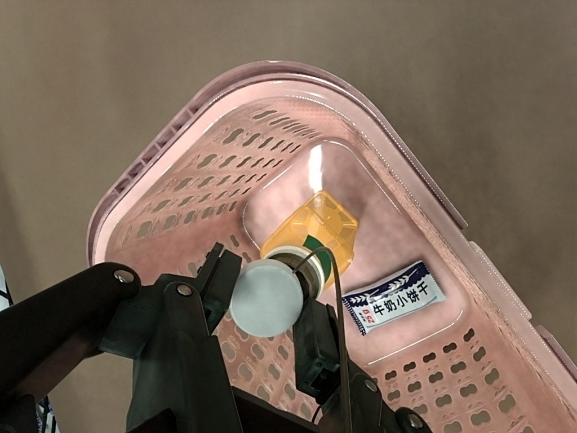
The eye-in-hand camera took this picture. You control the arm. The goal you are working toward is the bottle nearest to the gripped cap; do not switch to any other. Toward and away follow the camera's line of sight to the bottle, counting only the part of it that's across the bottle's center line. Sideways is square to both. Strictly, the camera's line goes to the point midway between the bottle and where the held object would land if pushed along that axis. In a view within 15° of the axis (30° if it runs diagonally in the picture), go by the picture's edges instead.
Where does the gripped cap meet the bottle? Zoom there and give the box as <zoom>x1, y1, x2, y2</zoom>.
<zoom>190, 220, 310, 340</zoom>
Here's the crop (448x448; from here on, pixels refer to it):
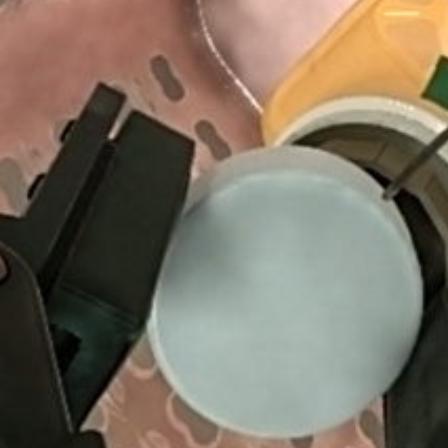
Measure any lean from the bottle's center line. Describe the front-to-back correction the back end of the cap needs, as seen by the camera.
Leaning away from the camera
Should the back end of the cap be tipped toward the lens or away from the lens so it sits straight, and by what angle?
Away from the lens, 18.4°
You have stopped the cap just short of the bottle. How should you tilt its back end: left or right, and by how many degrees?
Left, 14.4°
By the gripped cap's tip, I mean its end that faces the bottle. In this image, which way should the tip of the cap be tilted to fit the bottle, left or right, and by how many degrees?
Right, 14.4 degrees
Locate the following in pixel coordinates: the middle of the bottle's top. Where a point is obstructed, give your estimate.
(350, 258)
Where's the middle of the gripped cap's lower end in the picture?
(282, 275)
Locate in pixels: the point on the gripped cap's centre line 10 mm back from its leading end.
(285, 300)
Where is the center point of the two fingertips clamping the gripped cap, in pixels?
(292, 253)
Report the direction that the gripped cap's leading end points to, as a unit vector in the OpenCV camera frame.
[-0.13, -0.09, 0.99]
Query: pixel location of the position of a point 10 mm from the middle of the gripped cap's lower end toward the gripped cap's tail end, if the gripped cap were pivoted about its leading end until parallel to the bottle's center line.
(258, 309)
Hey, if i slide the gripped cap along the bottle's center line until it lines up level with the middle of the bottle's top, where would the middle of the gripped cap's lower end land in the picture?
(302, 246)
